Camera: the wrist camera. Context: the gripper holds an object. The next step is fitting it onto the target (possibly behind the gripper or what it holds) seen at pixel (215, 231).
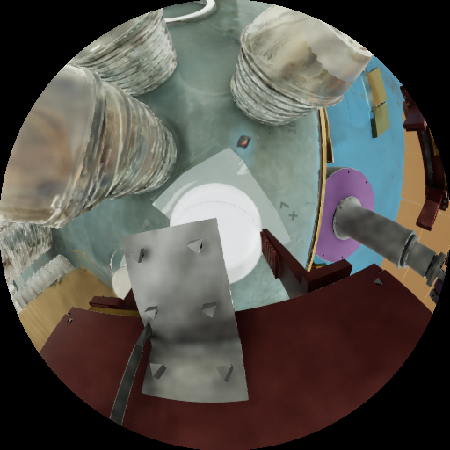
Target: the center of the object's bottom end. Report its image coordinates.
[214, 248]

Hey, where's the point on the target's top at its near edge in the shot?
[218, 183]

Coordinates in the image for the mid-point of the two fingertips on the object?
[214, 249]

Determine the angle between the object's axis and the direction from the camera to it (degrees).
29 degrees

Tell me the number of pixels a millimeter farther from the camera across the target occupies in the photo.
1.0

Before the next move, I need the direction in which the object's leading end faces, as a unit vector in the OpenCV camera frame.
[-0.05, -0.35, 0.93]

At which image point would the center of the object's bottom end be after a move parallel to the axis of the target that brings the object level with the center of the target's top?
[214, 245]

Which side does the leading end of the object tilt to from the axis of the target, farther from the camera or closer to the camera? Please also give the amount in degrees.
closer, 2 degrees

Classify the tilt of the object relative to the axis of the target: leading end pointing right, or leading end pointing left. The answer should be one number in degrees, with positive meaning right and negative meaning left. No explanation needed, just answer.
-1

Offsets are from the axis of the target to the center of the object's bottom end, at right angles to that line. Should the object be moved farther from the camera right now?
No
